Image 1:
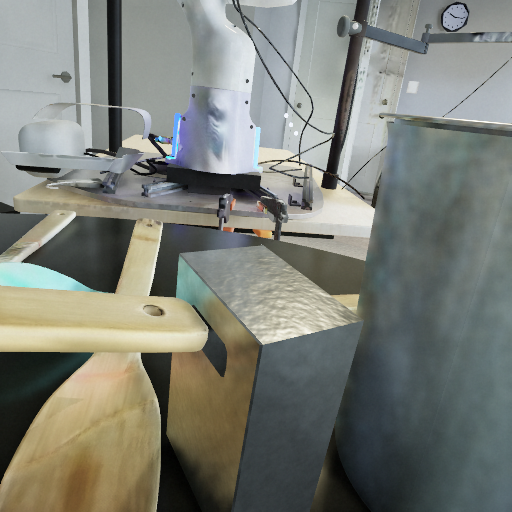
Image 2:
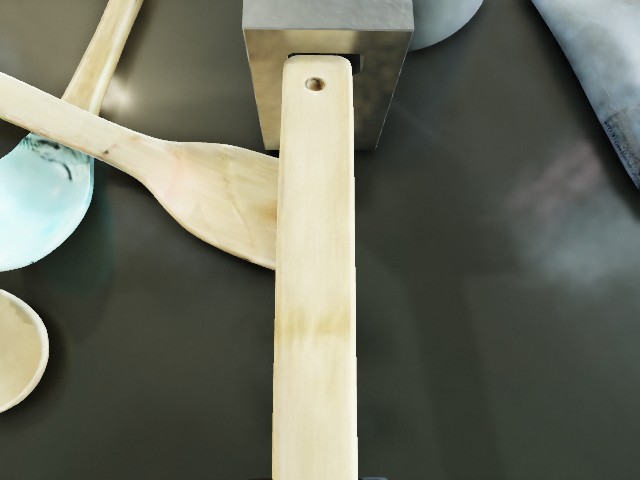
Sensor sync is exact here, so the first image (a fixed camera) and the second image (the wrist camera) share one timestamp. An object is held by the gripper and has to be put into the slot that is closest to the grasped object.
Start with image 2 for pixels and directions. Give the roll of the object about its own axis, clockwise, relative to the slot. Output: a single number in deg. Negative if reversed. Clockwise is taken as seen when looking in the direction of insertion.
-1

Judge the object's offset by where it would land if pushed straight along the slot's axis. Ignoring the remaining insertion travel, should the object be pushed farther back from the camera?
Yes.

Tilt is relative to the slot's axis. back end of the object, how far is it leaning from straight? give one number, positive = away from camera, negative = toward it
-11°

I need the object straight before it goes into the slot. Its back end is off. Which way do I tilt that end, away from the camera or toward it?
Away from the camera.

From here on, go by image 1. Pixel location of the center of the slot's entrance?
(206, 338)

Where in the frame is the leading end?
(198, 323)

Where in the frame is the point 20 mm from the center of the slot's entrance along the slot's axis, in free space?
(149, 351)

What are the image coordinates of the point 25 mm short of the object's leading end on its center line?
(125, 323)

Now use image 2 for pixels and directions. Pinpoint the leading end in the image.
(317, 60)

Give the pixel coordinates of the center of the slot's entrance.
(324, 64)

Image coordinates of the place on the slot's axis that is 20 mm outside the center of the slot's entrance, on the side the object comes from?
(325, 108)

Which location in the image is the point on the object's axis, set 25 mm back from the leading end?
(317, 109)

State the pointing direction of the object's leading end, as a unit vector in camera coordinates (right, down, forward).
[0.00, -0.89, 0.45]

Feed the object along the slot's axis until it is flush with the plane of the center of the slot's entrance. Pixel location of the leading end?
(317, 55)

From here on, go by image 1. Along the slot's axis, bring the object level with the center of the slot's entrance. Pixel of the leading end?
(204, 322)

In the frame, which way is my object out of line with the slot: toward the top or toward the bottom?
top

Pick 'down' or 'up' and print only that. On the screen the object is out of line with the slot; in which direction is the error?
up
